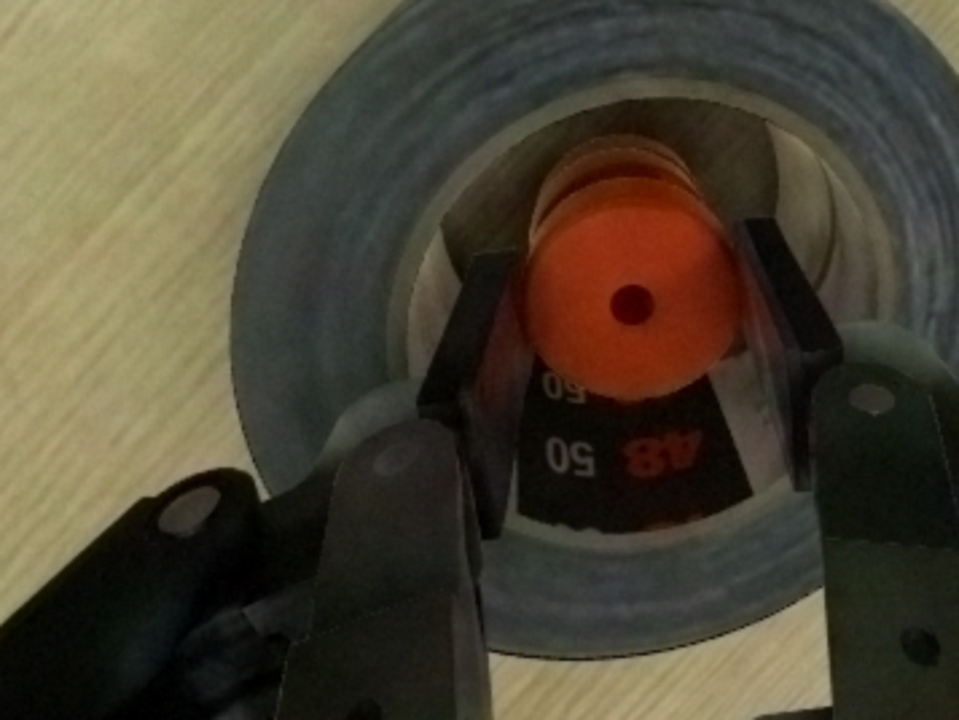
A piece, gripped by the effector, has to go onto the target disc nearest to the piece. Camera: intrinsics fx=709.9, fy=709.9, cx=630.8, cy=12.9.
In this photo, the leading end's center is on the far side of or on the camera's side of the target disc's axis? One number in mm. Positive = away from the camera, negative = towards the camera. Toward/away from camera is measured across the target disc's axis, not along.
-3.2
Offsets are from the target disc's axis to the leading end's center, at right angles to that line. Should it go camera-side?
No.
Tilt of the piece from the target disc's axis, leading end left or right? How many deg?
right, 8°
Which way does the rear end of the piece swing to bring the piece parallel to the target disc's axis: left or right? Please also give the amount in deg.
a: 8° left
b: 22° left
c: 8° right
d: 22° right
c
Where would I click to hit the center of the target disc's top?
[624, 253]
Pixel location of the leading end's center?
[630, 271]
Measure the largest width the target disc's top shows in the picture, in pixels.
185 px
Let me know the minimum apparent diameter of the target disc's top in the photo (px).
165 px
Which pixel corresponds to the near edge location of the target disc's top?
[600, 169]
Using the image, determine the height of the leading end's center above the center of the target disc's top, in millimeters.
11.9 mm
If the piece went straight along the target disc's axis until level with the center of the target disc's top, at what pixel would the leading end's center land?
[621, 238]
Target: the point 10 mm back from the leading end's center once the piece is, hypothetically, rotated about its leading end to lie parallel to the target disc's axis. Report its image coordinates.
[640, 302]
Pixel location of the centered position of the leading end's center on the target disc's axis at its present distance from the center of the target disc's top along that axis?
[634, 286]
